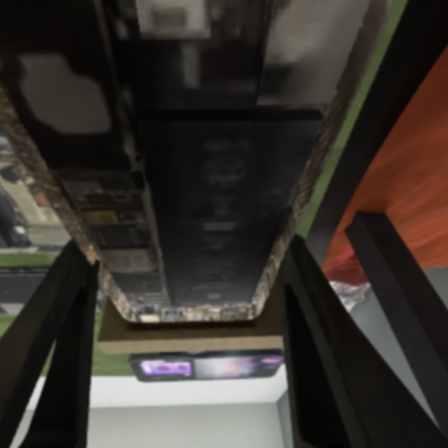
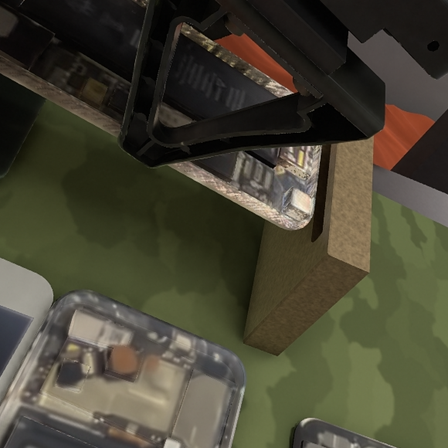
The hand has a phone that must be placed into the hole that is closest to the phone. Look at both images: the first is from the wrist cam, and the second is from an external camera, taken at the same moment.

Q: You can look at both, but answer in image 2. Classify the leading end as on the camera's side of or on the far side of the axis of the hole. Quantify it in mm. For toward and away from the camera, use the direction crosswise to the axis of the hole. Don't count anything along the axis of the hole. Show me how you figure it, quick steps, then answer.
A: Image 2: leading end at (315, 172), hole at (323, 172)
Image 1: leading end at (192, 316), hole at (192, 321)
Let g be the gap along the axis, d the offset away from image 2's camera, and s the offset downward in image 2
s ≈ 1.3 mm
In image 2 it looks 2.5 mm out along the axis: 0.96 g + 0.29 d = 2.5
In image 1 it looks -0.1 mm across the axis (right is positive): 0.81 d - 0.58 s = -0.1
Solving: g = 2.4 mm, d = 0.8 mm
Answer: 0.8 mm to the far side
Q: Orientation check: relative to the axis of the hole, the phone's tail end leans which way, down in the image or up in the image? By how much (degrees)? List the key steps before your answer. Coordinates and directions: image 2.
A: Leading end at (315, 172)
50 mm back along its center line: (200, 102)
If it were straight, that would be at (193, 114)
The difference has a component of 13.3 px up in the image
At about 2.89 px/mm, that's 13.3 / 2.89 = 4.6 mm
Its tail end leans asin(4.6 / 50) = 5° that way, so its leading end points down in the image
Answer: 5 deg up
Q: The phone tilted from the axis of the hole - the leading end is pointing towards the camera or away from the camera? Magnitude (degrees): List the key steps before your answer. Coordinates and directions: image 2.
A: If it were straight, the phone would be seen about 74° from end-on
It's seen about 70° from end-on
Its tail end leans 74 - 70 = 4° towards the camera, so its leading end points away from the camera
Answer: 4 deg away
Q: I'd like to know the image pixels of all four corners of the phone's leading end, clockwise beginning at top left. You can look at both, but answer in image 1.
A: (137, 311), (246, 309), (248, 320), (136, 323)
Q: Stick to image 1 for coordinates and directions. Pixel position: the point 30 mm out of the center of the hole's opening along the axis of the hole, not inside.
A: (190, 290)
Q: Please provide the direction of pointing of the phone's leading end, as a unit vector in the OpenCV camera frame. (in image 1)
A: [0.00, 0.59, 0.81]
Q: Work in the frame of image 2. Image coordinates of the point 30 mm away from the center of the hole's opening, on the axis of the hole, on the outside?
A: (252, 138)
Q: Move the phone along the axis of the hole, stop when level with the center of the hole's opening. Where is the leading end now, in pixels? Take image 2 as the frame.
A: (321, 175)
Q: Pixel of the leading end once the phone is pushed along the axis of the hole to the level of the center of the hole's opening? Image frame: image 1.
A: (192, 318)
